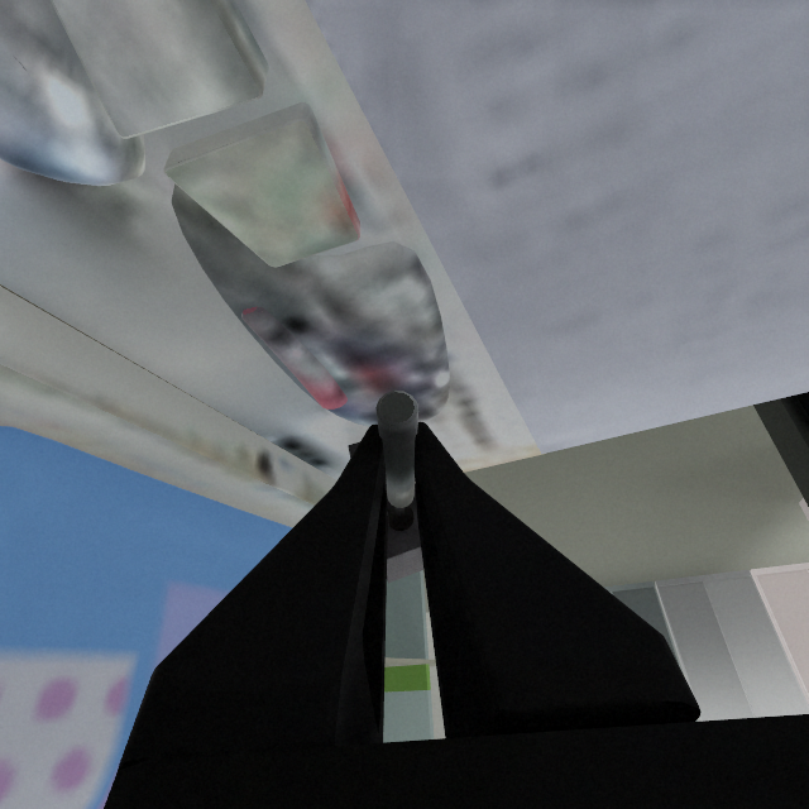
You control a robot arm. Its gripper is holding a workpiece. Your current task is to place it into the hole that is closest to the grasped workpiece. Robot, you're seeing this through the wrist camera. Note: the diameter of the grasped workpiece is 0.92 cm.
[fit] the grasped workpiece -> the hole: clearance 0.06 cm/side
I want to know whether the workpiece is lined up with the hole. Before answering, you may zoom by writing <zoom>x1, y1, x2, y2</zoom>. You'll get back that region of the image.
<zoom>330, 420, 460, 550</zoom>
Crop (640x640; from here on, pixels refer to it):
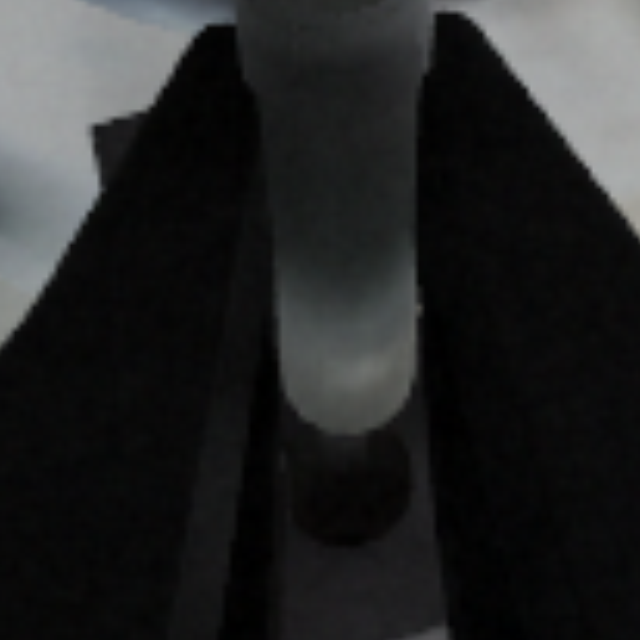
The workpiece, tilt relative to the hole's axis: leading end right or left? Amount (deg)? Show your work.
Leading end at (347, 373)
50 mm back along its center line: (335, 81)
If it were straight, that would be at (347, 16)
The difference has a component of 11.5 px left
At about 20.19 px/mm, that's 11.5 / 20.19 = 0.6 mm
Its rear end leans asin(0.6 / 50) = 1° that way, so its leading end points right
So: right, 1°
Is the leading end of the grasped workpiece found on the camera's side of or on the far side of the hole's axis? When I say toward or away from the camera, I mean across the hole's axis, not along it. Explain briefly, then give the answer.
Leading end at (347, 373), hole at (345, 478)
Gap along the axis ≈ 15.3 mm
Pushed straight in, it lands at (347, 445)
Its miss has a component of 32.9 px away from the camera
Scale that way ≈ 13.05 px/mm
Offset = 32.9 / 13.05 = 2.5 mm
So: far side
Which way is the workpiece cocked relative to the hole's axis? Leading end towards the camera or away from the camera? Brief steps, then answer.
Leading end at (347, 373)
50 mm back along its center line: (335, 81)
If it were straight, that would be at (347, 16)
The difference has a component of 63.5 px towards the camera
At about 17.73 px/mm, that's 63.5 / 17.73 = 3.6 mm
Its rear end leans asin(3.6 / 50) = 4° that way, so its leading end points away from the camera
So: away
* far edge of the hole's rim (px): (345, 411)
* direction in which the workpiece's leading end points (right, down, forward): [0.00, 0.47, 0.88]
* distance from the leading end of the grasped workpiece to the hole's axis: 2.5 mm
